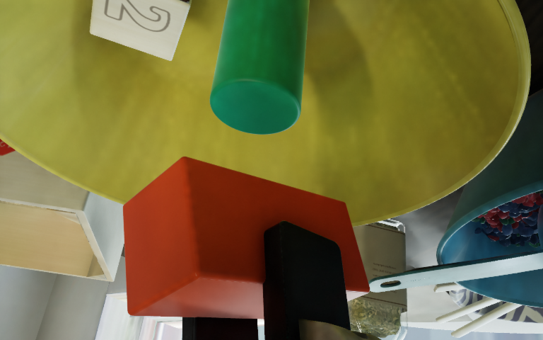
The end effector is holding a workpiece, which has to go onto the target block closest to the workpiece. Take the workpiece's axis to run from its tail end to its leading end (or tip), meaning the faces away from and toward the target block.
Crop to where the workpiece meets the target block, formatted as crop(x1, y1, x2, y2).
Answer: crop(0, 10, 330, 340)
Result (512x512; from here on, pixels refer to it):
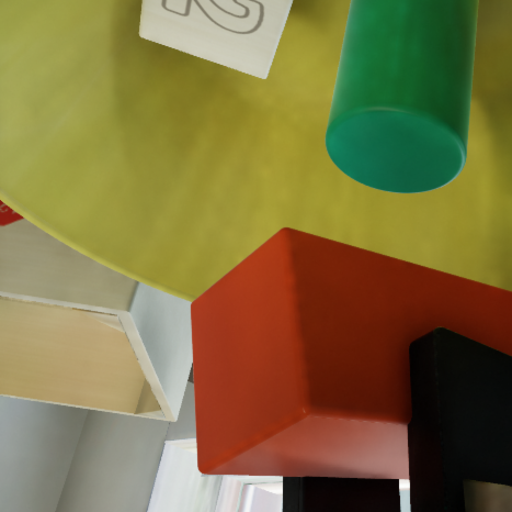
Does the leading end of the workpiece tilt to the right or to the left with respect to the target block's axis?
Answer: Left
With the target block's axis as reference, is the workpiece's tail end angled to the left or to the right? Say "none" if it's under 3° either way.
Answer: Right
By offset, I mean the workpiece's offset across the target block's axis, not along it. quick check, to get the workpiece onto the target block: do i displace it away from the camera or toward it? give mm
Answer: toward the camera, 3.6 mm
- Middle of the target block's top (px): (394, 155)
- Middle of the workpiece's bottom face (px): (375, 296)
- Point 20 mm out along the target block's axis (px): (381, 242)
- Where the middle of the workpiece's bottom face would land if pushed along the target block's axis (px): (395, 165)
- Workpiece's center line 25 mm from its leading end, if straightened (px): (355, 430)
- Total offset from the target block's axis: 3.6 mm
